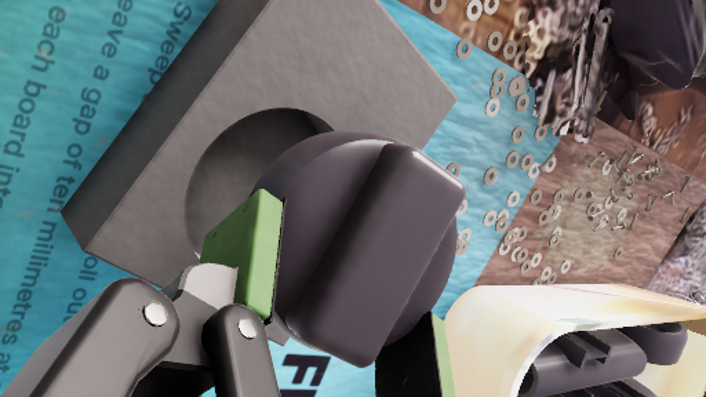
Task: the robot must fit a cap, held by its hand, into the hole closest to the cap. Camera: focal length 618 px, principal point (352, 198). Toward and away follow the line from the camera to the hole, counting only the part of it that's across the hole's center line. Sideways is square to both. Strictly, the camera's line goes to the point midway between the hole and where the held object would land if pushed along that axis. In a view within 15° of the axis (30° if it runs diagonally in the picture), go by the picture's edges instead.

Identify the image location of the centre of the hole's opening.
(274, 199)
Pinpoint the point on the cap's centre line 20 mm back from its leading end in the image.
(373, 252)
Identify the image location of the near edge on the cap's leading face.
(257, 179)
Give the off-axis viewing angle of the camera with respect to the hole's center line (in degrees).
35
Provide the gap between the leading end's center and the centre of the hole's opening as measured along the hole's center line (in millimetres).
37
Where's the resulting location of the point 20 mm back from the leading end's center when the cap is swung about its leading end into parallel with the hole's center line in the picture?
(382, 265)
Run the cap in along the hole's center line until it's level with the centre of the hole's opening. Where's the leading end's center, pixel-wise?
(280, 193)
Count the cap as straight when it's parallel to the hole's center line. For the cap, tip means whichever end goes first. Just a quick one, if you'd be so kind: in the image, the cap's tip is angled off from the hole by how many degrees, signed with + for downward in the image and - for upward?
+4°
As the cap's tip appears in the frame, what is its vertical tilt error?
Tip tilted down
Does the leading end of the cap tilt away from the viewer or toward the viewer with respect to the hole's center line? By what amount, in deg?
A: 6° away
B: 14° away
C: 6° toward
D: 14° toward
B
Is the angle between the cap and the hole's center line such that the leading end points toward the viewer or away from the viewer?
Away
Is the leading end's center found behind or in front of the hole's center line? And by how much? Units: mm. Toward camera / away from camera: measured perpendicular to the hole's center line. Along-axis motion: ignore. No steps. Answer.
1 mm behind
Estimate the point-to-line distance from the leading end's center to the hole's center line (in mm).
3
